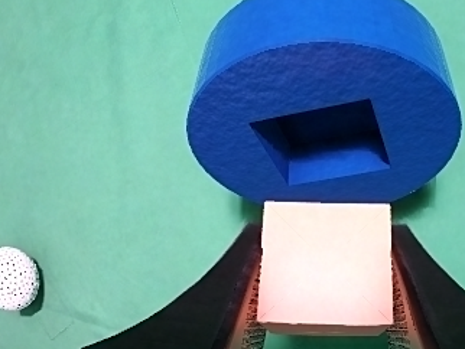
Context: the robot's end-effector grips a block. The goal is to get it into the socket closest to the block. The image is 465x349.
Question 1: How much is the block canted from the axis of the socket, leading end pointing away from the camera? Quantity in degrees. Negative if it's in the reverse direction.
-9

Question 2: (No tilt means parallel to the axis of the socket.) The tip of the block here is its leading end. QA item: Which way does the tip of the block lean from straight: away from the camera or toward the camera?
The tip leans 9° toward the camera.

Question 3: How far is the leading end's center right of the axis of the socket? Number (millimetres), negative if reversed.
0.4

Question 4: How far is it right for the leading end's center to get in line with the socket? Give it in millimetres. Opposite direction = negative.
-0.4

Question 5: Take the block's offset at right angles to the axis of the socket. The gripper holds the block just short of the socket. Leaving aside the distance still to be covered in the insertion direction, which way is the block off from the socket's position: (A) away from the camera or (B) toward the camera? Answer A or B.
B

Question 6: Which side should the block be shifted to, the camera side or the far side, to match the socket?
The far side, 3.2 mm.

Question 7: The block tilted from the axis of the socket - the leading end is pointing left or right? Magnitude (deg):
Right, 2 degrees

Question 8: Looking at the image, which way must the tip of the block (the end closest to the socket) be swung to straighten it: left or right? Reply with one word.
left

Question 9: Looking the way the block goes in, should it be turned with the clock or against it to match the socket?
Against it

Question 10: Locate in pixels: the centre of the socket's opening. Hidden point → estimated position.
(324, 147)

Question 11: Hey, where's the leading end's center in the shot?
(326, 222)

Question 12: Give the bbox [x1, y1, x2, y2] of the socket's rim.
[248, 98, 391, 185]

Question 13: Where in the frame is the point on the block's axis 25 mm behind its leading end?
(325, 313)

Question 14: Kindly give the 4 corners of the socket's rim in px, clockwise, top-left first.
(248, 122), (370, 98), (391, 167), (288, 185)

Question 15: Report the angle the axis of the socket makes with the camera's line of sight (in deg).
53 degrees

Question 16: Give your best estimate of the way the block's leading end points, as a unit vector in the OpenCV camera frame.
[0.01, -0.85, 0.52]

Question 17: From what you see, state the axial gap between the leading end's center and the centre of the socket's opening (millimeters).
28.2 mm

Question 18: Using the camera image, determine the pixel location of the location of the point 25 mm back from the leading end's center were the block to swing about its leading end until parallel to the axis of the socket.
(328, 310)

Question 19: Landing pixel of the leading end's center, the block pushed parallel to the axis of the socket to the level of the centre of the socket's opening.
(325, 140)
